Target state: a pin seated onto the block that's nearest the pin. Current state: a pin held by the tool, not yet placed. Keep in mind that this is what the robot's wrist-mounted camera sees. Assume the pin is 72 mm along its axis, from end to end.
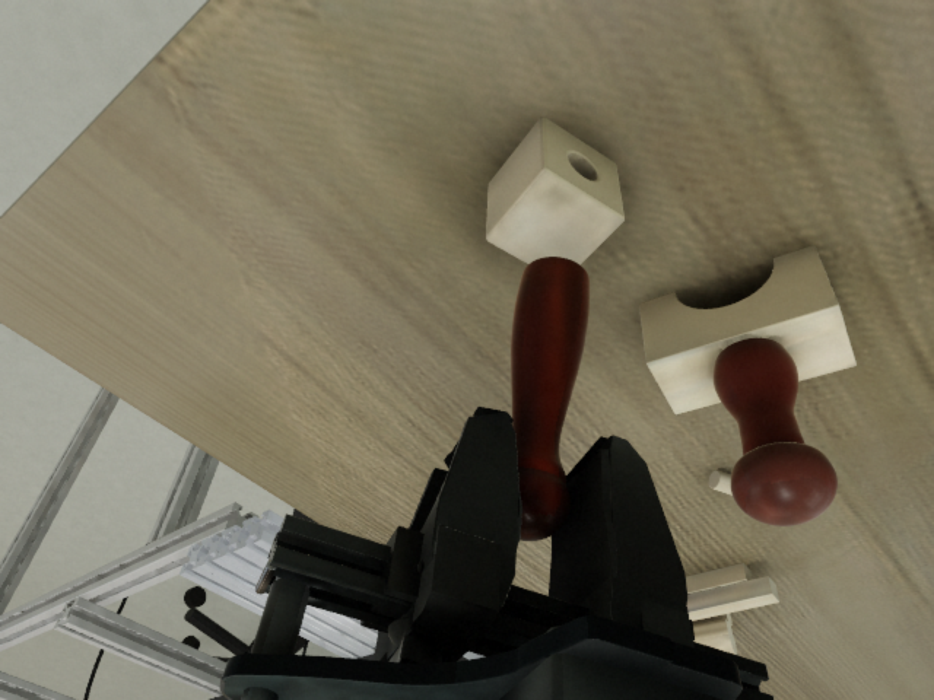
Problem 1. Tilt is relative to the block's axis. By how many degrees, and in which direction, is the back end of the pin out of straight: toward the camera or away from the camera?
11°, away from the camera

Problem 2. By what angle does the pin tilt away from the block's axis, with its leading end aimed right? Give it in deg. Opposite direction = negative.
6

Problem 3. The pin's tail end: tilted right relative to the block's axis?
no

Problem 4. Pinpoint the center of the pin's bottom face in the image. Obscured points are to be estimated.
[555, 277]

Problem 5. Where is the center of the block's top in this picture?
[553, 231]

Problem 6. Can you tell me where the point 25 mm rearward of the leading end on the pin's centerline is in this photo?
[545, 355]

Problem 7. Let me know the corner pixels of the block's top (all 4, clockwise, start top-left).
[544, 169], [626, 221], [562, 285], [484, 241]

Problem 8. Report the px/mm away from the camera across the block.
2.9

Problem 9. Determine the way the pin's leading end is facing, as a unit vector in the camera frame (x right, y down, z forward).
[0.16, -0.82, 0.54]

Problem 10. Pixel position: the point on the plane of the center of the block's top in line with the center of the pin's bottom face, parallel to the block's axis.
[555, 231]

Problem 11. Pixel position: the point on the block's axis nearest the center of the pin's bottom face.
[554, 277]
